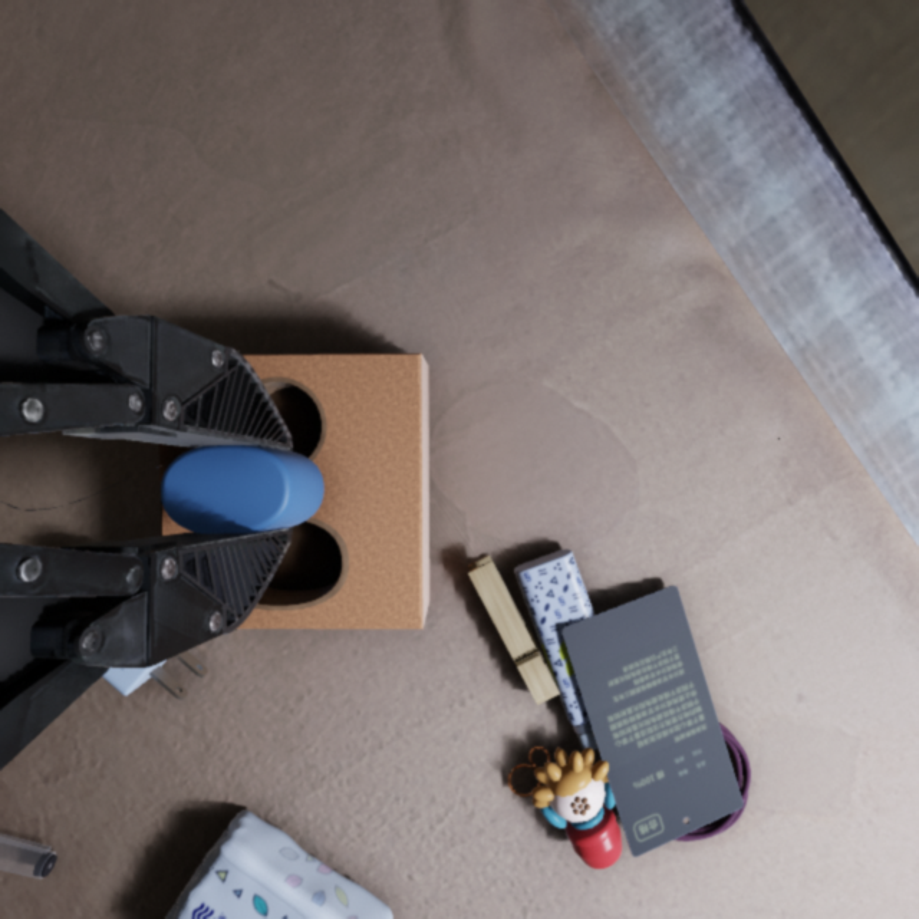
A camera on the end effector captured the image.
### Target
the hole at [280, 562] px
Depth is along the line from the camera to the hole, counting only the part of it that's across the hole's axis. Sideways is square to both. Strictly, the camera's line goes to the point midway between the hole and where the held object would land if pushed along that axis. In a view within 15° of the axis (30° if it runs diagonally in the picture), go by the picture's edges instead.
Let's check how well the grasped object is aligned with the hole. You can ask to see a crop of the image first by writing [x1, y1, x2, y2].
[20, 210, 460, 650]
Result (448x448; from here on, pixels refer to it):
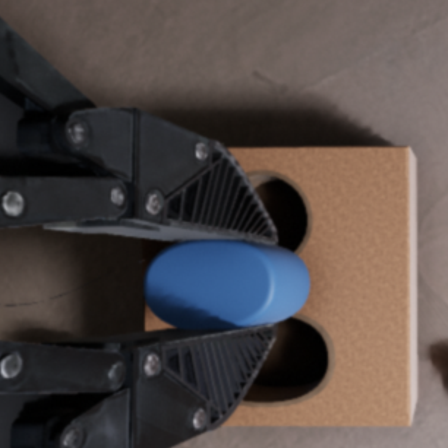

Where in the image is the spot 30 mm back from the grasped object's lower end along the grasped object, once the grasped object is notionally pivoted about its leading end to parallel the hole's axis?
(214, 293)

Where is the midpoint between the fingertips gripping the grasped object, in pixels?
(242, 284)

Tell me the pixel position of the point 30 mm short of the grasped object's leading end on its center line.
(212, 284)

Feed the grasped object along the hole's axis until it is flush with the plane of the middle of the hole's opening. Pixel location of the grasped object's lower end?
(255, 282)

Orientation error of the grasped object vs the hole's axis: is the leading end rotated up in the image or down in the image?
Down

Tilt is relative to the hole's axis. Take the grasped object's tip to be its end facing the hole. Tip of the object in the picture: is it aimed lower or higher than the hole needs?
lower

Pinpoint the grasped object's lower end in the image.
(250, 284)
